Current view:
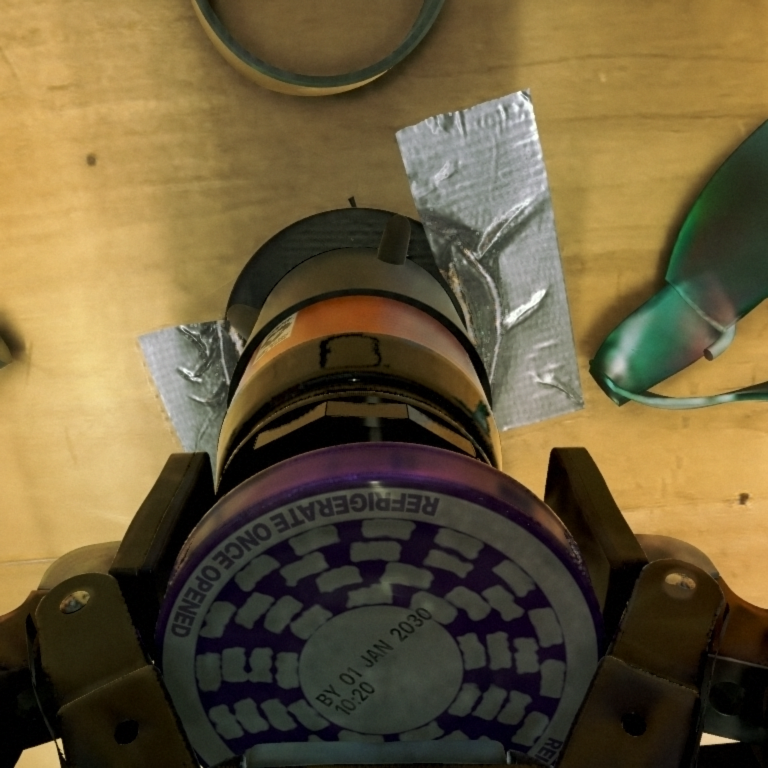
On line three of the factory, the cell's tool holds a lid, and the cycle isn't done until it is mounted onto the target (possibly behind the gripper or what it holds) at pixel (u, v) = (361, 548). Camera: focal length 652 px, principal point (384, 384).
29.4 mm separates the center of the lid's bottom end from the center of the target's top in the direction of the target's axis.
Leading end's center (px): (380, 633)
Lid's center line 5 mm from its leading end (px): (380, 656)
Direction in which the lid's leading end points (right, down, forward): [-0.01, -0.34, 0.94]
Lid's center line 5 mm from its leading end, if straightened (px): (381, 657)
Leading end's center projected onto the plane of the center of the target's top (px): (376, 527)

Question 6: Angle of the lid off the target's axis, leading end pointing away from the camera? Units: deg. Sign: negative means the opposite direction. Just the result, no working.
1

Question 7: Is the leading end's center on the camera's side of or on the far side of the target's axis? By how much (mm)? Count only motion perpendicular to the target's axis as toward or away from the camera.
5 mm to the camera's side

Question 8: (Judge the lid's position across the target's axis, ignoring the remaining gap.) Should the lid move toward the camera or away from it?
away
